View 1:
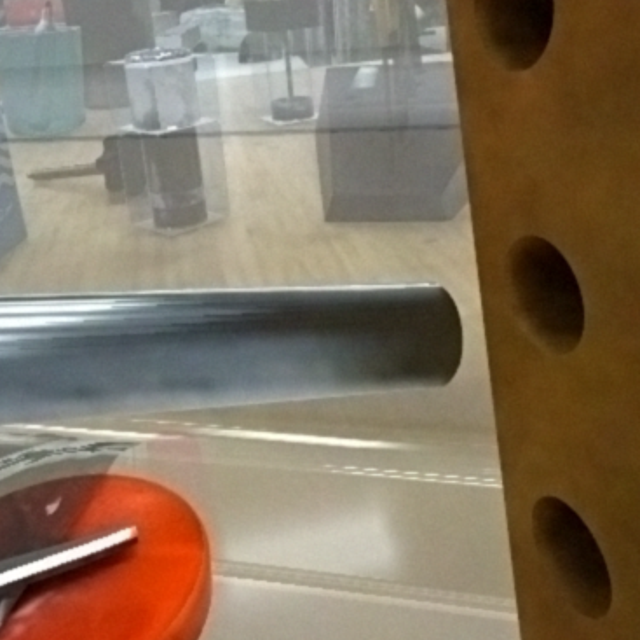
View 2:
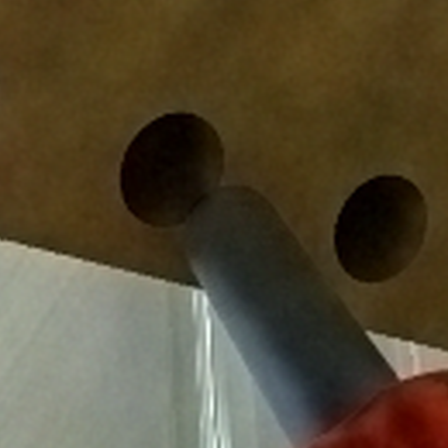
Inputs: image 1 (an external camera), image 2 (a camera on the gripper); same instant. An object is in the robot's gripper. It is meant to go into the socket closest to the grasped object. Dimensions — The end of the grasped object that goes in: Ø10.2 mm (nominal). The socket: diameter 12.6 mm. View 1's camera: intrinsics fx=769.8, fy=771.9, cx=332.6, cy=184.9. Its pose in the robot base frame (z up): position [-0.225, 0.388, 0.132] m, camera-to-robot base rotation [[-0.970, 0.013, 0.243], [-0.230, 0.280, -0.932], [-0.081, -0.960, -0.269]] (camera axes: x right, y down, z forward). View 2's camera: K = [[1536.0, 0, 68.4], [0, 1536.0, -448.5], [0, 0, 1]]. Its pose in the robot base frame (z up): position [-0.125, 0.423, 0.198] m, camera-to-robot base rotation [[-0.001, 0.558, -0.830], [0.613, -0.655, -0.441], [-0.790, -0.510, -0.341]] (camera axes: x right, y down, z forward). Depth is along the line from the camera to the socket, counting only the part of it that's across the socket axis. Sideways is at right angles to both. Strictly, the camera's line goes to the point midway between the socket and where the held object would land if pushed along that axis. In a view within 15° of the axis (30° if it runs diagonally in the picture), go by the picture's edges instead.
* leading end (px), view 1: [438, 333]
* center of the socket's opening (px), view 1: [541, 295]
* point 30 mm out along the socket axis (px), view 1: [266, 375]
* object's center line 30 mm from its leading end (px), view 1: [126, 352]
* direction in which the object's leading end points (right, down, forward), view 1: [0.93, 0.02, 0.36]
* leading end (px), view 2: [229, 232]
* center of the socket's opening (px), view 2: [172, 169]
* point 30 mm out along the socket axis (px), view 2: [316, 306]
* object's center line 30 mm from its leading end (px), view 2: [332, 392]
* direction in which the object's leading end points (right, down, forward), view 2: [-0.18, -0.01, 0.98]
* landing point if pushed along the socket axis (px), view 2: [178, 183]
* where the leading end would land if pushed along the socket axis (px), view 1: [534, 305]
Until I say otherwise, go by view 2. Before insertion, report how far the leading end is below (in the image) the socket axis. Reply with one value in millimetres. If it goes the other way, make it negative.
1
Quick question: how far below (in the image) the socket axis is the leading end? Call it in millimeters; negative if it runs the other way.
1
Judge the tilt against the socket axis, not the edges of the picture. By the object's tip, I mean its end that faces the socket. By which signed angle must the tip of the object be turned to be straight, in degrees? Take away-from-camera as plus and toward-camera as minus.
-9°
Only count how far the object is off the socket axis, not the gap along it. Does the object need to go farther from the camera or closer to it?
Closer to the camera, by 2 mm.
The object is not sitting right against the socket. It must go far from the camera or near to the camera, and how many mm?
Near to the camera, by 2 mm.
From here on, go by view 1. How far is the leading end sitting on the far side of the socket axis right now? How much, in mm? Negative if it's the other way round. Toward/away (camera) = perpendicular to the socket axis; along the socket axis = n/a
2
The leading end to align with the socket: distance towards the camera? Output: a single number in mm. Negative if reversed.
2
